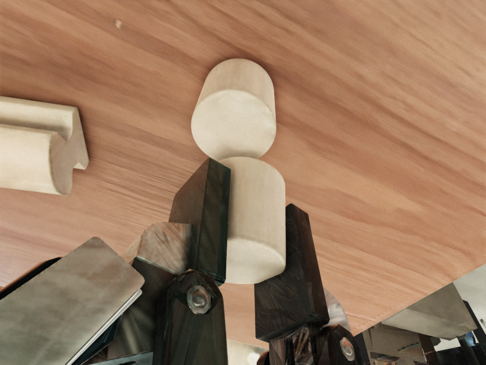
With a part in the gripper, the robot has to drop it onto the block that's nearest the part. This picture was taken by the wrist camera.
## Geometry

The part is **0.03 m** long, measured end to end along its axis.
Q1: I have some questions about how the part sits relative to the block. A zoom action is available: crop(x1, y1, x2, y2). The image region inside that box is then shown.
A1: crop(110, 80, 360, 330)
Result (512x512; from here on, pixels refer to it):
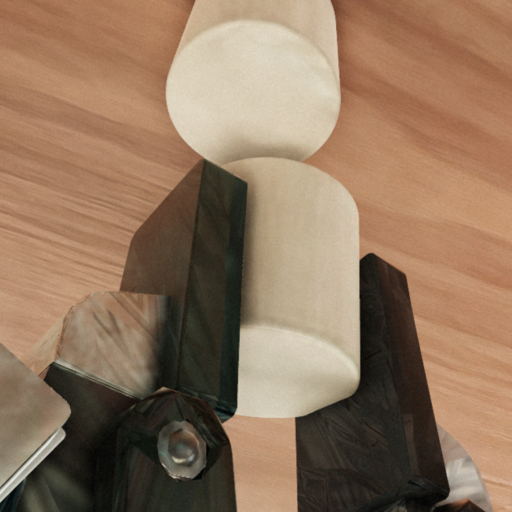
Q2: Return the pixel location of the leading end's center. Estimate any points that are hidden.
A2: (273, 215)
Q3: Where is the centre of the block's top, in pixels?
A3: (252, 105)
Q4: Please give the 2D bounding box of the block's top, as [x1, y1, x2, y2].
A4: [165, 21, 341, 174]
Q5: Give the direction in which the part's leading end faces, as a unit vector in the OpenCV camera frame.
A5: [0.08, -0.75, 0.65]
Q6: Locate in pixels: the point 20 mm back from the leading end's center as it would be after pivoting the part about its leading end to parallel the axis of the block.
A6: (268, 305)
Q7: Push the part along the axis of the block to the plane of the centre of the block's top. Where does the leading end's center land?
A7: (275, 185)
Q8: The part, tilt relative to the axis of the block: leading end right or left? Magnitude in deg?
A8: 1.8° right
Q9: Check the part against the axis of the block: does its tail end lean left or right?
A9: left
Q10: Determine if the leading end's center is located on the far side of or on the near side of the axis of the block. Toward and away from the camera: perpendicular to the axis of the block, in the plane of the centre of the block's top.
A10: far side
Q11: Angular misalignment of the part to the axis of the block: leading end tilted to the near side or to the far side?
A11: near side
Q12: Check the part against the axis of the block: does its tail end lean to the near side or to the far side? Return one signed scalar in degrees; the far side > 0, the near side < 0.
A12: 8.3
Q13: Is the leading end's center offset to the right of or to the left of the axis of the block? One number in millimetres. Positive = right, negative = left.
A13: 5.1
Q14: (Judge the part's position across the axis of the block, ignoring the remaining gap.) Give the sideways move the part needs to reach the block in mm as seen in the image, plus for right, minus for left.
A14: -5.1 mm
